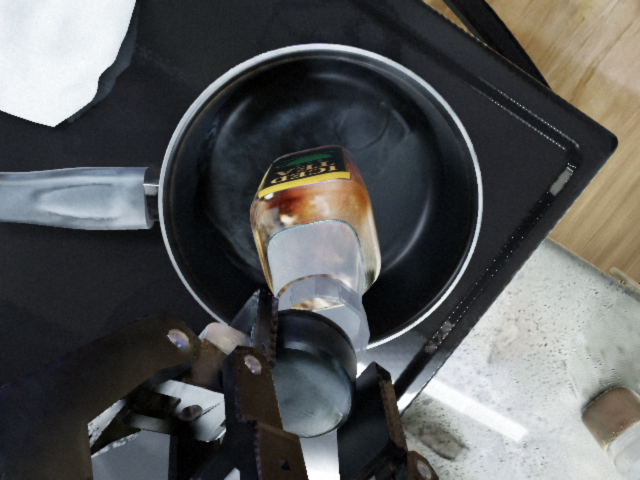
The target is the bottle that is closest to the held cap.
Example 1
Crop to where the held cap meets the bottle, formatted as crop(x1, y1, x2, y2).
crop(220, 190, 480, 450)
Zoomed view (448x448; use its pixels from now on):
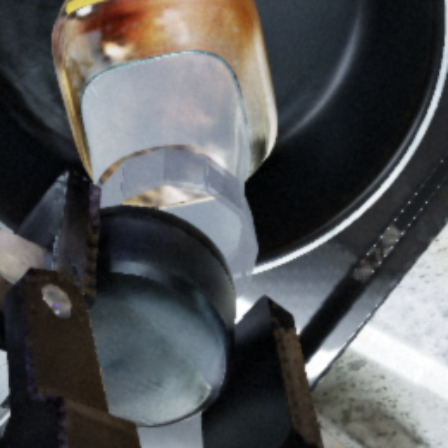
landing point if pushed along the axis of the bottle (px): (141, 271)
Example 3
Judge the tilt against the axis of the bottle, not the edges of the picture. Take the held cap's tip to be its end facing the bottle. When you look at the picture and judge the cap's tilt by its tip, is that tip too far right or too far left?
The tip is too far right.
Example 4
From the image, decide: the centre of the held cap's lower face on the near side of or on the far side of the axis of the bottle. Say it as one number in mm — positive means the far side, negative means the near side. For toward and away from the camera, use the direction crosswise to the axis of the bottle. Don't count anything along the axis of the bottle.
3.8
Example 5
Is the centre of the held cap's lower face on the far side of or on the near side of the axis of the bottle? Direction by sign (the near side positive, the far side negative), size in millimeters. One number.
-3.8
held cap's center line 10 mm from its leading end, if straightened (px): (139, 316)
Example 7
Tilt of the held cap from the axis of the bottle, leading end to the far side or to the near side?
near side
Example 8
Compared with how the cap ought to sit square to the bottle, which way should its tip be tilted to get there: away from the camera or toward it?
Away from the camera
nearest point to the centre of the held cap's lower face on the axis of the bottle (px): (172, 270)
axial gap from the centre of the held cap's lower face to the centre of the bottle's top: 5.0 mm
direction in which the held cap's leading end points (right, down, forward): [0.08, -0.44, 0.89]
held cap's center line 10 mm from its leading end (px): (134, 320)
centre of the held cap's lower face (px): (140, 285)
